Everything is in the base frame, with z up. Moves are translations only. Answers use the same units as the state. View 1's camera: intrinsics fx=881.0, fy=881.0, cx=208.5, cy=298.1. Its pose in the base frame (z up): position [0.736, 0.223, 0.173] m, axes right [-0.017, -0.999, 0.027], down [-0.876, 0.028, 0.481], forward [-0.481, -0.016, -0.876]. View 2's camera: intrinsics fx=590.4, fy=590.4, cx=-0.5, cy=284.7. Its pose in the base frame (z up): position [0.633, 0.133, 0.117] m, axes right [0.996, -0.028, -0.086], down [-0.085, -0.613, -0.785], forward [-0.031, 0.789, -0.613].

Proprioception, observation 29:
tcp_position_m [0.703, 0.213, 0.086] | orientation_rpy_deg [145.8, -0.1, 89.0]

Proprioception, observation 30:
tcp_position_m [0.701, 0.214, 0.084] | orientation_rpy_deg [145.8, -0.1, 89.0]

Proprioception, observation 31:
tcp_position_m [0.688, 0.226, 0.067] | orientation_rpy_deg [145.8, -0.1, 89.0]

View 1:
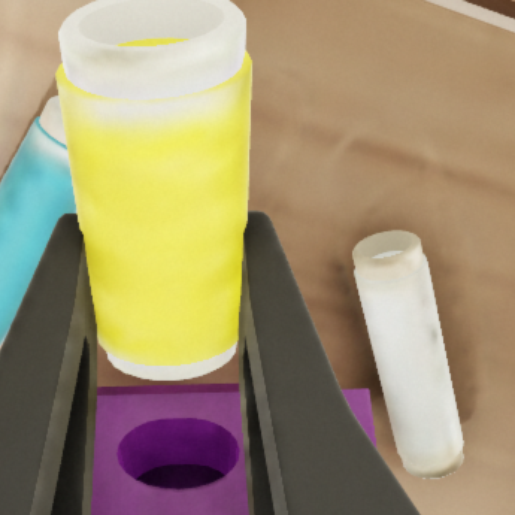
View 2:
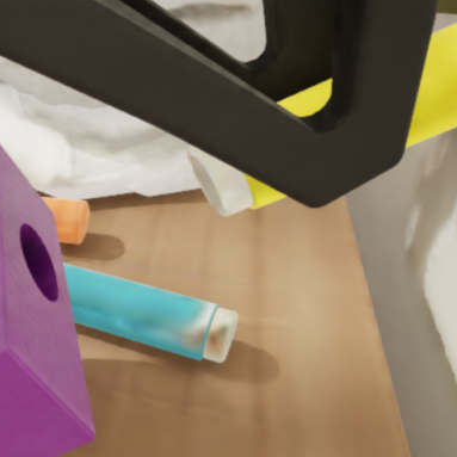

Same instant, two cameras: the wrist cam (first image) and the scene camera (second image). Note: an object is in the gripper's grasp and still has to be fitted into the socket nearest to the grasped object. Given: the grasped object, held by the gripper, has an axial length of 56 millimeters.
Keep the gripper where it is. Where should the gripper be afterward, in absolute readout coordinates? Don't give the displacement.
[0.688, 0.226, 0.067]
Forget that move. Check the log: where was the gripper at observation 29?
[0.703, 0.213, 0.086]
